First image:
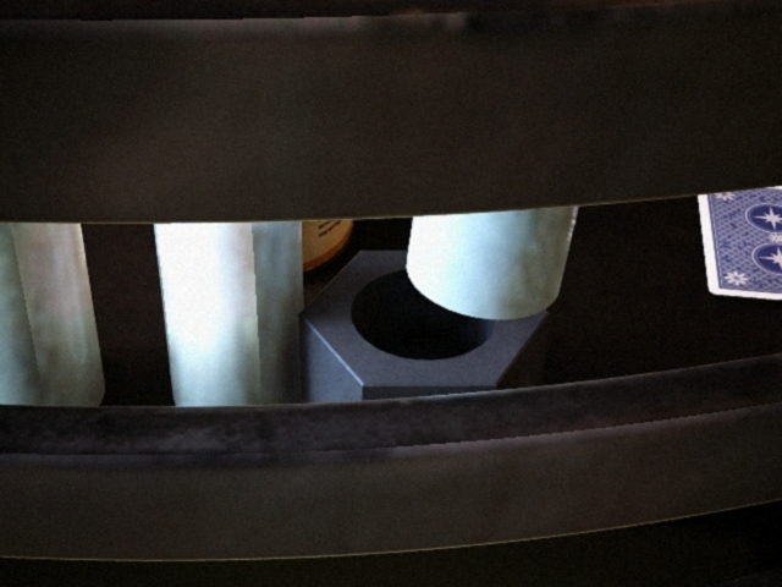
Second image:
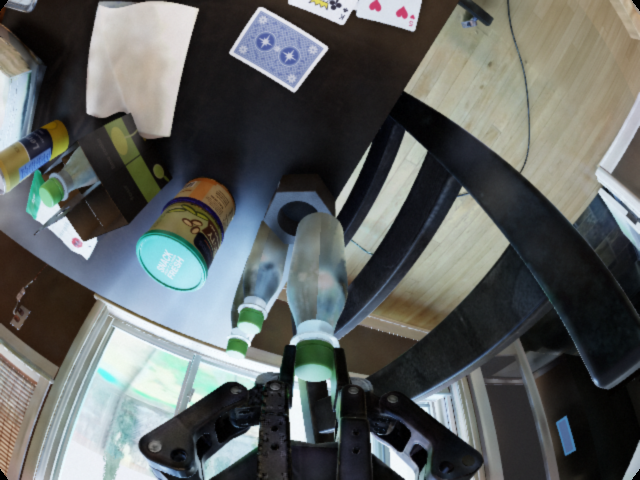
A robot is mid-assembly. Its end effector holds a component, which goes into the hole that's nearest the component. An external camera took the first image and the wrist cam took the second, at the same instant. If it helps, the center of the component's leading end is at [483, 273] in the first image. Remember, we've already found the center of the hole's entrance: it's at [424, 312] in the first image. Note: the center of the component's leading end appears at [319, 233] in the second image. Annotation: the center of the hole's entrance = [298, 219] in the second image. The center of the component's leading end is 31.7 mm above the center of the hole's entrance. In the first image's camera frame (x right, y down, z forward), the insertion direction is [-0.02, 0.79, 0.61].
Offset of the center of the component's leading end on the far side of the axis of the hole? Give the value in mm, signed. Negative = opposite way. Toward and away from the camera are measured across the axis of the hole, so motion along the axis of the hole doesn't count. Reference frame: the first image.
-18.8
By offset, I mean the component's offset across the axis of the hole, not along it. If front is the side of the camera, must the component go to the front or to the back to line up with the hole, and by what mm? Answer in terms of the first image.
To the back, 18.8 mm.
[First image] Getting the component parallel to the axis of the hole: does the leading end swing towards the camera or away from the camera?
Away
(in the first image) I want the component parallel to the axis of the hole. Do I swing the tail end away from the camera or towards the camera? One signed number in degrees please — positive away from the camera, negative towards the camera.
-2.7
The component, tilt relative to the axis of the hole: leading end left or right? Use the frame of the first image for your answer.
Left
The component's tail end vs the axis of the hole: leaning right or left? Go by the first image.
Right
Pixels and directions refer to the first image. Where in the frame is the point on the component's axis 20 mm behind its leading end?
[493, 219]
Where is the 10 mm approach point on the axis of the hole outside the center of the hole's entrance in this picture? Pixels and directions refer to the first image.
[425, 289]
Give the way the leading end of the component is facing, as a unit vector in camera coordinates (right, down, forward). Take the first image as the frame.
[-0.12, 0.81, 0.57]
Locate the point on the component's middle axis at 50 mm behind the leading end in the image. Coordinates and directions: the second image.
[318, 261]
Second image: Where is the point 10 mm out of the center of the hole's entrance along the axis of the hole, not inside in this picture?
[297, 224]
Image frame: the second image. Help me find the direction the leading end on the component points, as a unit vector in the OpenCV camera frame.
[0.02, -0.53, 0.85]
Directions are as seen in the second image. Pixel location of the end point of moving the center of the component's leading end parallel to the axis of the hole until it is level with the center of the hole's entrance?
[320, 216]
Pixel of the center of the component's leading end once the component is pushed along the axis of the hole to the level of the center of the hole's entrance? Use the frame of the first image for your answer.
[477, 350]
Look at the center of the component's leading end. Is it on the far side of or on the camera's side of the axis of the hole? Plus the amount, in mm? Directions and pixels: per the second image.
Camera's side, 8.4 mm
